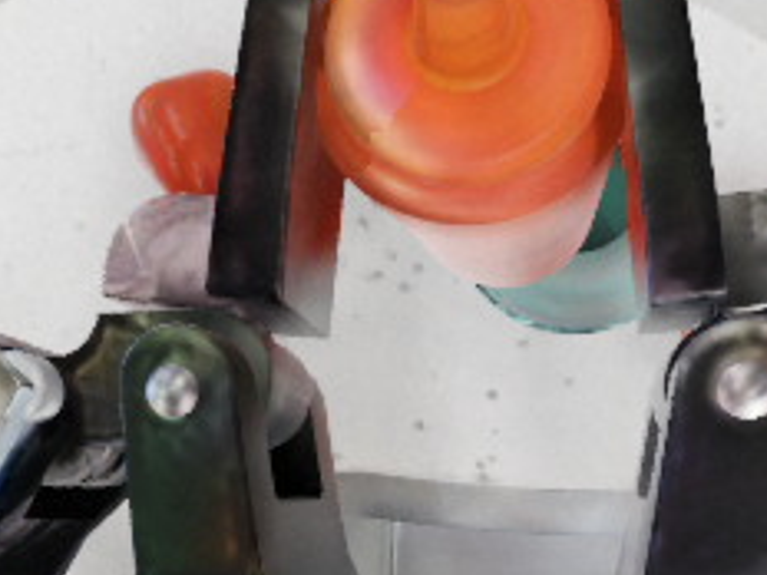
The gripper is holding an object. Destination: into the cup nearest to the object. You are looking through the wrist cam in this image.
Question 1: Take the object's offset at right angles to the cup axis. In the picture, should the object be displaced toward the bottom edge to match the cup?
Yes
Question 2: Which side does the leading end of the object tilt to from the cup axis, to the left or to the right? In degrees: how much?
3° left
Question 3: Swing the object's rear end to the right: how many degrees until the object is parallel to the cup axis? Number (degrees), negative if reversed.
-3
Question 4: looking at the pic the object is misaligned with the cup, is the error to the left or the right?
to the left
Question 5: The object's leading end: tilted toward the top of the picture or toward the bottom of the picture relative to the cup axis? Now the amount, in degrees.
12° down
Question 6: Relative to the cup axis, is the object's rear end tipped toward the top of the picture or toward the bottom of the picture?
up
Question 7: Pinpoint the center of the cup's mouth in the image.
(577, 222)
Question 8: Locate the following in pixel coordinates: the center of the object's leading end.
(504, 202)
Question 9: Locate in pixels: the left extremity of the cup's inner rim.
(460, 222)
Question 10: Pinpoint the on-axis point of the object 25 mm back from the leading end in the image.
(501, 186)
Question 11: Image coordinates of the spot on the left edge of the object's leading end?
(416, 199)
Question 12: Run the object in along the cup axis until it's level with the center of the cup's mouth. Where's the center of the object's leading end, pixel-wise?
(506, 199)
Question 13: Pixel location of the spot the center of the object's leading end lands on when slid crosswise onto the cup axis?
(578, 226)
